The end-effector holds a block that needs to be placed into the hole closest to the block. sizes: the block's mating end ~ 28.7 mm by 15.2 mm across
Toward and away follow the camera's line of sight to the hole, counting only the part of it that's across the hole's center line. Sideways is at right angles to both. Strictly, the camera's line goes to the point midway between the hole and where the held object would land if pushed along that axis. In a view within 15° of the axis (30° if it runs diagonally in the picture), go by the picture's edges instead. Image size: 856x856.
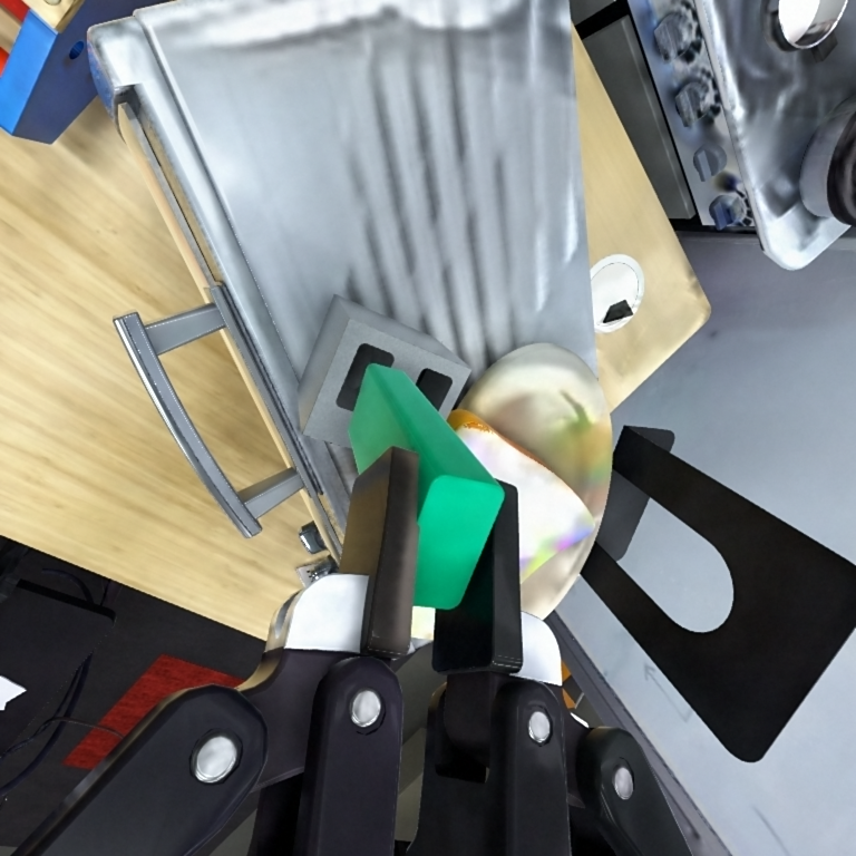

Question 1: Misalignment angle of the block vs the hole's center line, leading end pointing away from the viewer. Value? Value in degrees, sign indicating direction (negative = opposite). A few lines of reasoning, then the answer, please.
If it were straight, the block would be seen about 25° from end-on
It's seen about 20° from end-on
Its tail end leans 25 - 20 = 5° toward the viewer, so its leading end points away from the viewer
=> 5

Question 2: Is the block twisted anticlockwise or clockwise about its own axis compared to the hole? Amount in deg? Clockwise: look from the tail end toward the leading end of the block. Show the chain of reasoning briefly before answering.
Across its leading end, its midline runs from (357, 398) to (396, 408)
Matched to the hole, that would run from (357, 396) to (395, 410)
So it's rolled about 6° anticlockwise
=> 6° anticlockwise

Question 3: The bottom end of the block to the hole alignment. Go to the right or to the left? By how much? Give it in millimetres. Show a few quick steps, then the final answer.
Leading end at (377, 403), hole at (365, 380)
Gap along the axis ≈ 26.1 mm
Pushed straight in, it lands at (365, 380)
Its miss has a component of 0.4 px to the right
Scale that way ≈ 2.4 px/mm
Offset = 0.4 / 2.4 = 0.2 mm
=> 0.2 mm left
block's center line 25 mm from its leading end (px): (388, 427)
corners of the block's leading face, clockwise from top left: (368, 361), (408, 372), (385, 443), (346, 434)
